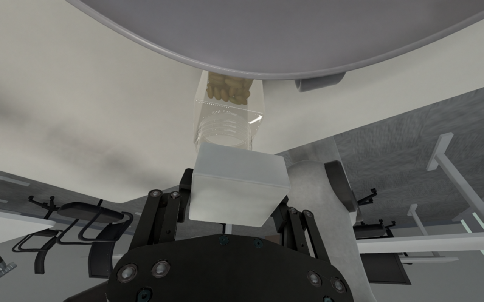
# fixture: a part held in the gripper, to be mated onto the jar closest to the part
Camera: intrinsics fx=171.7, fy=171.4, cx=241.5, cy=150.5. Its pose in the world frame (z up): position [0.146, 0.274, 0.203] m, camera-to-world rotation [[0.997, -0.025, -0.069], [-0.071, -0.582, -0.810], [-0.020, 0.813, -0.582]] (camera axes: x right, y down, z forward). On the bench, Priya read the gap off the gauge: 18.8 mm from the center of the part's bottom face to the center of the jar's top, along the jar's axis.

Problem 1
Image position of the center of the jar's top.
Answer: [223, 152]

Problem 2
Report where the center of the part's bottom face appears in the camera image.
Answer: [235, 175]

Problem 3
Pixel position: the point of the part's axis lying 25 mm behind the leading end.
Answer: [234, 204]

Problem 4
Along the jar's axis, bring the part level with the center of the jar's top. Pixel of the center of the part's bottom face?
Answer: [236, 155]

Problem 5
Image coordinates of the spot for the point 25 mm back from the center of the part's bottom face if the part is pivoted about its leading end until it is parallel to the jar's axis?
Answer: [233, 207]

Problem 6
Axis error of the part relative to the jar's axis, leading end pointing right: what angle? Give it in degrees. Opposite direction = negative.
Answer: -0.1

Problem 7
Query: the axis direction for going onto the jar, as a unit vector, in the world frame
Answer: [0.00, 0.00, -1.00]

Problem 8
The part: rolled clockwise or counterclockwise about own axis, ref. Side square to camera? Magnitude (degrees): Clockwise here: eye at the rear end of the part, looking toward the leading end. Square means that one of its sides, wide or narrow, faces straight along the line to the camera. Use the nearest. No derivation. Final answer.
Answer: Clockwise, 11.3°

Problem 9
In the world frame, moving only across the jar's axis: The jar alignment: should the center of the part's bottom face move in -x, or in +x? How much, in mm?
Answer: -x, 10.1 mm

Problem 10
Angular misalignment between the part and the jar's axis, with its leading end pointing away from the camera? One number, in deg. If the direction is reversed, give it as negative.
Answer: 10.8

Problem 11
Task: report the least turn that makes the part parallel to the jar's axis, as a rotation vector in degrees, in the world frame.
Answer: [11, -2, 0]
